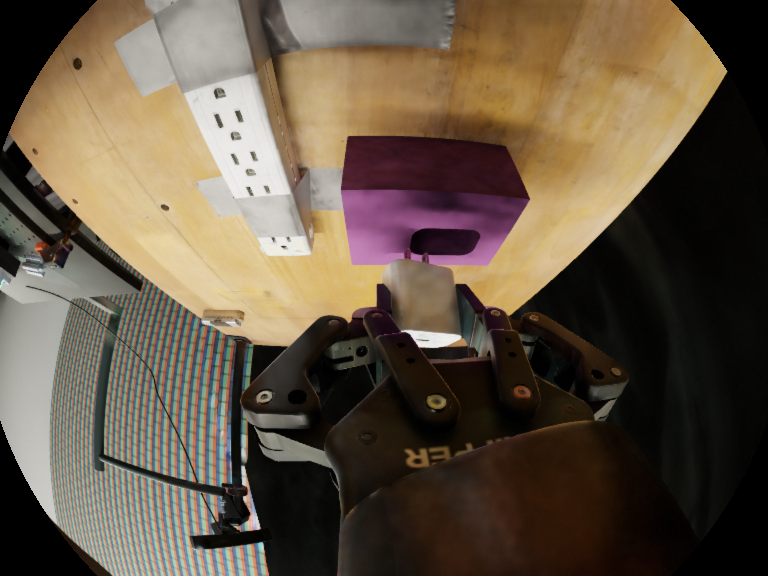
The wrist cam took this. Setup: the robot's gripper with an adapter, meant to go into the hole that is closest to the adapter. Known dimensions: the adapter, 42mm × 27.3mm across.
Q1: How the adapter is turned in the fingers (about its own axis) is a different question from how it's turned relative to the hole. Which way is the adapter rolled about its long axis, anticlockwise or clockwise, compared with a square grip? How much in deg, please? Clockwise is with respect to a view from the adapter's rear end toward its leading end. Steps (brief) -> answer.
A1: Across its leading end, its midline runs from (405, 249) to (425, 254)
Square in the fingers, that would run from (404, 251) to (427, 252)
So it's rolled about 19° clockwise
Answer: clockwise, 19 degrees

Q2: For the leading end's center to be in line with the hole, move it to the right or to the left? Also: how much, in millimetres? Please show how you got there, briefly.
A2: Leading end at (416, 251), hole at (444, 242)
Gap along the axis ≈ 8.2 mm
Pushed straight in, it lands at (415, 241)
Its miss has a component of 29.4 px to the left
Scale that way ≈ 1.52 px/mm
Offset = 29.4 / 1.52 = 19.3 mm
Answer: right, 19.3 mm

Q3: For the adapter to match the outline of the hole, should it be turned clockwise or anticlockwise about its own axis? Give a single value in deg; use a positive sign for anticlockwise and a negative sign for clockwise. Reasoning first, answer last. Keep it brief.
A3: Across its leading end, its midline runs from (405, 249) to (425, 254)
Matched to the hole, that would run from (404, 251) to (427, 251)
So it's rolled about 20° clockwise
Answer: 20

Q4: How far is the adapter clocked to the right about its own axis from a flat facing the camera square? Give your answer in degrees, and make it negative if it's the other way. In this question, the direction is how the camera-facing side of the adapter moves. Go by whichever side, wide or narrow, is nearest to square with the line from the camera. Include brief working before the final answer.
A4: Across its leading end, its midline runs from (405, 249) to (425, 254)
Square to the camera, that would run from (404, 252) to (427, 250)
So it's rolled about 30° to the right
Answer: 30

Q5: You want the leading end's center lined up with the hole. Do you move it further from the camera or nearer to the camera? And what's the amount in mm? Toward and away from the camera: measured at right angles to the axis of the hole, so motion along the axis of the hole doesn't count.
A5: further, 6.0 mm

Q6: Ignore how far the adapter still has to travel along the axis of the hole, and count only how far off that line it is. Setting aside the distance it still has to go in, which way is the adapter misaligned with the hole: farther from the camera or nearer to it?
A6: Nearer

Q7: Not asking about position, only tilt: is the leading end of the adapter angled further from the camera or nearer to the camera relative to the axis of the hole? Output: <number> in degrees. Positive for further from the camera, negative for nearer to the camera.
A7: 1

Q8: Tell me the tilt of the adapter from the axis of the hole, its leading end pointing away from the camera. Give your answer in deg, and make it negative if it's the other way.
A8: 1
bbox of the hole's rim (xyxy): [410, 228, 480, 255]
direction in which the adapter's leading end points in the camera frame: [-0.01, -0.89, 0.45]
